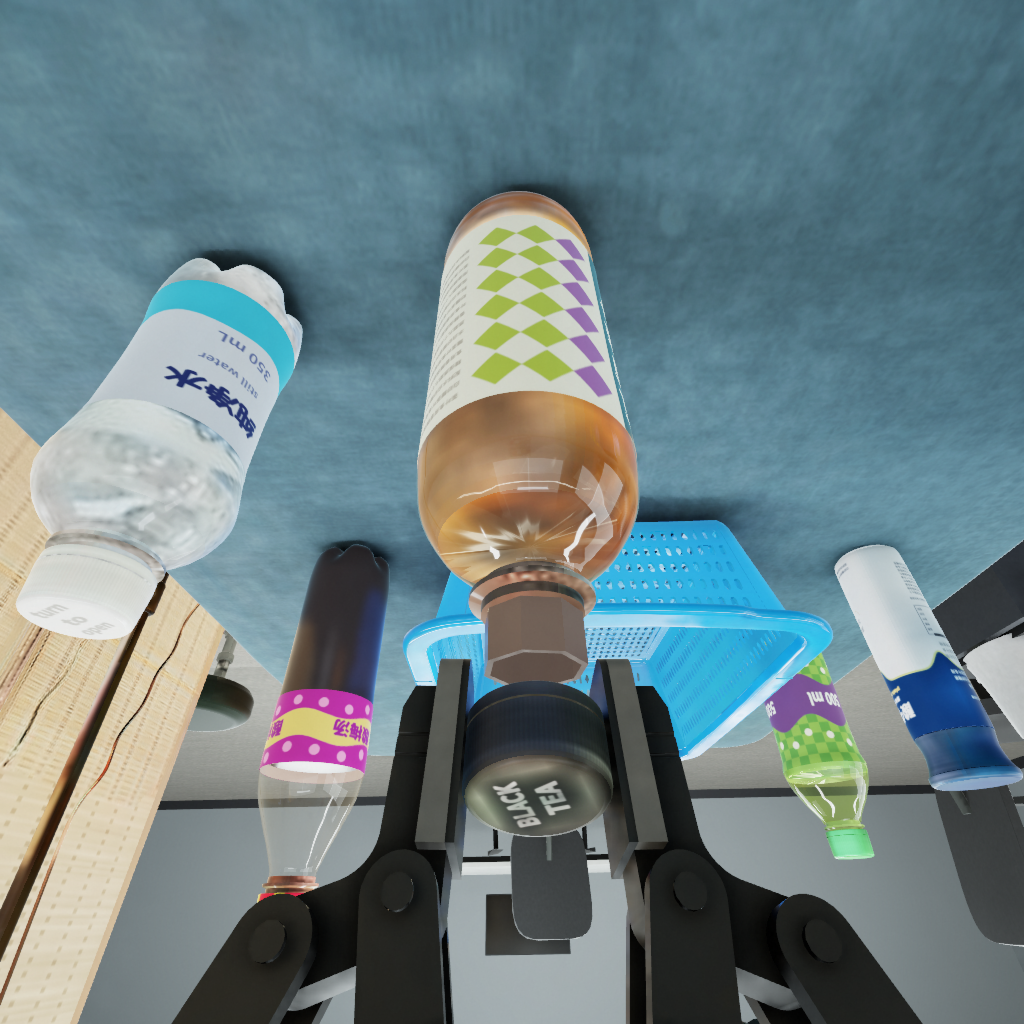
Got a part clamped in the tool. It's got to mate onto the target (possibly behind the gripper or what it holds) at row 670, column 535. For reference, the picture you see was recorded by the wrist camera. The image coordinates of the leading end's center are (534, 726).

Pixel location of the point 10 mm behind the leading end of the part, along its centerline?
(536, 769)
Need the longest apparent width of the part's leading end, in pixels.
138 px
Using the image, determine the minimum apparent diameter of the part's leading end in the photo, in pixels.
87 px
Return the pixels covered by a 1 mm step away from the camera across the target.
1.6
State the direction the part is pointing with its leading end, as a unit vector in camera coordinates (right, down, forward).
[0.00, -0.53, 0.85]
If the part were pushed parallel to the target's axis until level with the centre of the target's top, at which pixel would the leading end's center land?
(532, 670)
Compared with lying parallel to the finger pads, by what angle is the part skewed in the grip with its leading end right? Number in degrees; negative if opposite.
0
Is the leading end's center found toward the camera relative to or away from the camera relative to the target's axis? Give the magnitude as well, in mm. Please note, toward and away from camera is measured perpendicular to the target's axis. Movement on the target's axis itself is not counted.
Toward, 0.2 mm
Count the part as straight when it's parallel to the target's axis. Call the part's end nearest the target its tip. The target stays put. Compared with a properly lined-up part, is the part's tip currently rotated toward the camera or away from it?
The tip is rotated 20° away from the camera.
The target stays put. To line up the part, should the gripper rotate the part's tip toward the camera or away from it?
Rotate the tip 20° toward the camera.
